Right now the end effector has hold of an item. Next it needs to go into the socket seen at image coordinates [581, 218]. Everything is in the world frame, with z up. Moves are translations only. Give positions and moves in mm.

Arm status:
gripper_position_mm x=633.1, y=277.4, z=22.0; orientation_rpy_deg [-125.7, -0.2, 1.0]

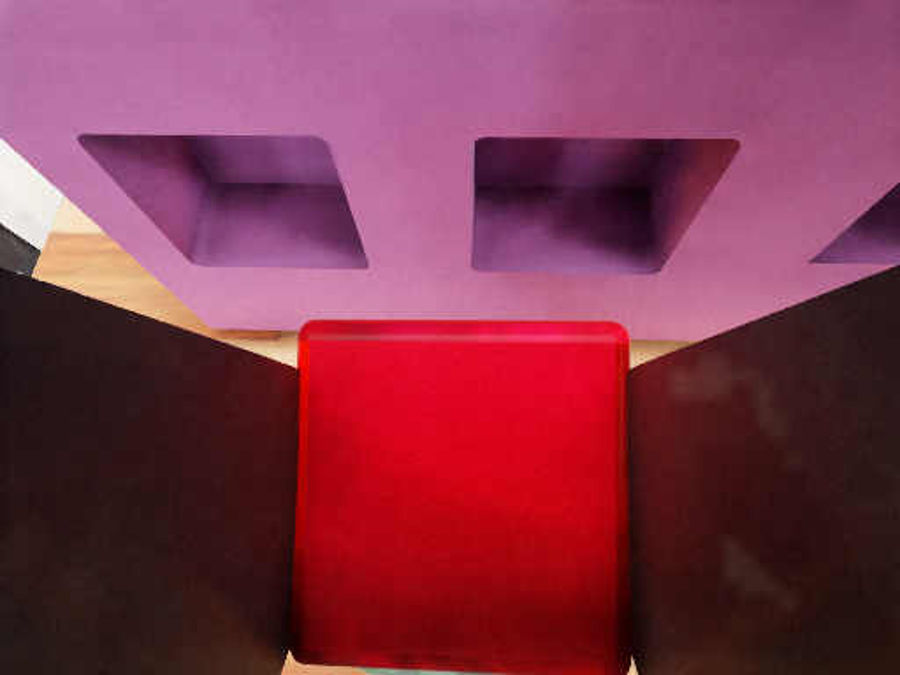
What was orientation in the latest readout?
[-125.7, -0.2, 1.0]
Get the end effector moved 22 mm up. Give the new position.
x=633.1, y=277.4, z=44.0
